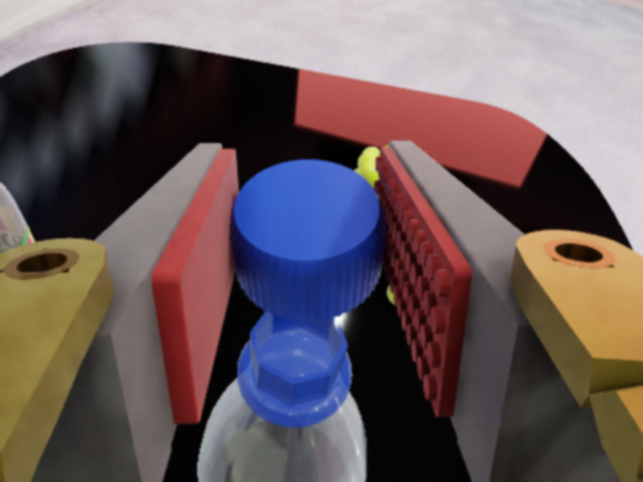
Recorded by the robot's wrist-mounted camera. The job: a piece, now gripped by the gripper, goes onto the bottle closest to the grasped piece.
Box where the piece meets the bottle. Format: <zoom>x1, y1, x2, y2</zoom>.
<zoom>180, 150, 470, 440</zoom>
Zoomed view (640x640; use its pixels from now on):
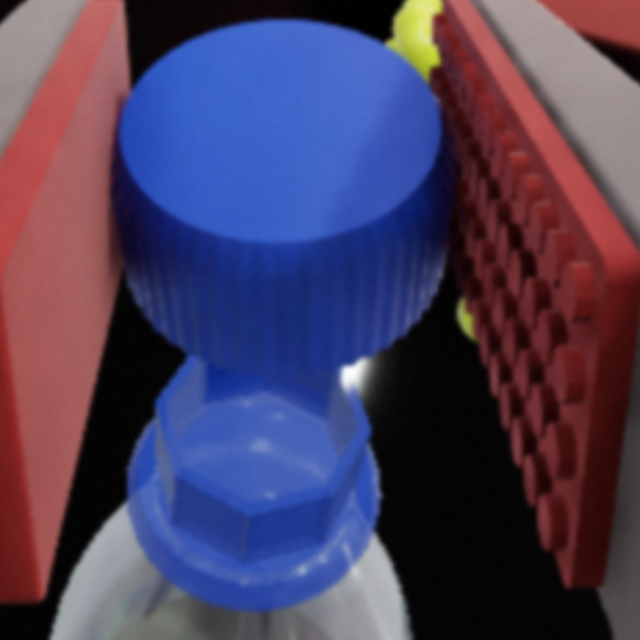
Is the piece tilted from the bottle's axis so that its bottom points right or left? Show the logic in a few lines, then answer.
Bottom at (284, 243)
10 mm back along its center line: (282, 169)
If it were straight, that would be at (294, 170)
The difference has a component of 11.6 px left
At about 11.32 px/mm, that's 11.6 / 11.32 = 1.0 mm
Its top leans asin(1.0 / 10) = 6° that way, so its bottom points right
=> Right
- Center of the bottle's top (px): (263, 415)
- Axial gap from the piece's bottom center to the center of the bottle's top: 31.2 mm
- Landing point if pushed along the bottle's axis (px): (262, 416)
